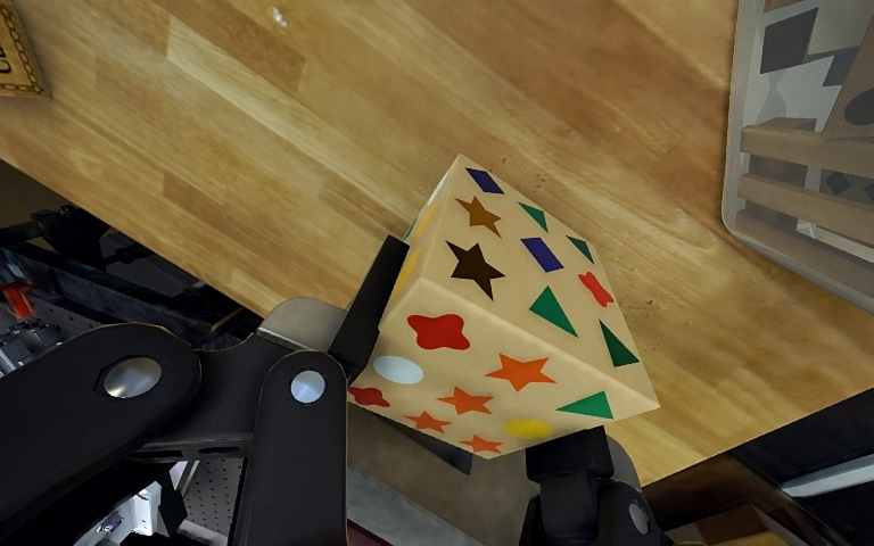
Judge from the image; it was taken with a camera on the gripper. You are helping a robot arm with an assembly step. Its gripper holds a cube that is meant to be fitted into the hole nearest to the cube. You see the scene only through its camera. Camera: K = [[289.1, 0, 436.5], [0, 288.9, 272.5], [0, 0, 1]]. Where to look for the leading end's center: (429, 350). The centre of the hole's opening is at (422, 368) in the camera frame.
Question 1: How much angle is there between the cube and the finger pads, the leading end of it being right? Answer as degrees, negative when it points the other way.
-0.5
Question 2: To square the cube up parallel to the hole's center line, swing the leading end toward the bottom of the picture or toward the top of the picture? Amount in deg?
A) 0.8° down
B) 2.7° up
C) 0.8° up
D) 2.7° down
D
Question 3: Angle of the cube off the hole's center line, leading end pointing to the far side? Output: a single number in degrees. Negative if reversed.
11.7
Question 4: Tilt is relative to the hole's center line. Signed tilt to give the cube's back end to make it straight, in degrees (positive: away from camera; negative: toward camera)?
+11.7°
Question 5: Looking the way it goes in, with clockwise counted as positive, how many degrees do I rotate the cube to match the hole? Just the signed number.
+9.3
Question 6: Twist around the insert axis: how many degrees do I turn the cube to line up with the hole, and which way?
9.3°, clockwise
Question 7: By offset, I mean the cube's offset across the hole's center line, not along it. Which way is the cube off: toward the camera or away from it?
Toward the camera, 12 mm.
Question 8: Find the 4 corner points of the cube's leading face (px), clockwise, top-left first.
(385, 266), (492, 324), (487, 461), (324, 394)
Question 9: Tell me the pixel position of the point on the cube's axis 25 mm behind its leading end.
(467, 318)
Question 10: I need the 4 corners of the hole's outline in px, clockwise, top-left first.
(388, 292), (480, 358), (471, 478), (325, 383)
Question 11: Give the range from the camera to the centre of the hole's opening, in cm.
13.3 cm
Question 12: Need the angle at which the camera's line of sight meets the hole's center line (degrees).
47.6°
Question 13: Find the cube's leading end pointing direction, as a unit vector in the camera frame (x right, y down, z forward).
[-0.50, 0.59, 0.63]
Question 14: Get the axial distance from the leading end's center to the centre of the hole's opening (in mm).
19 mm
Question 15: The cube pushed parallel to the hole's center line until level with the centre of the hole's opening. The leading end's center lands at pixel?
(403, 376)
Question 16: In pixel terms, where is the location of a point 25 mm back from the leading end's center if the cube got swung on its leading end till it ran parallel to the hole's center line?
(471, 309)
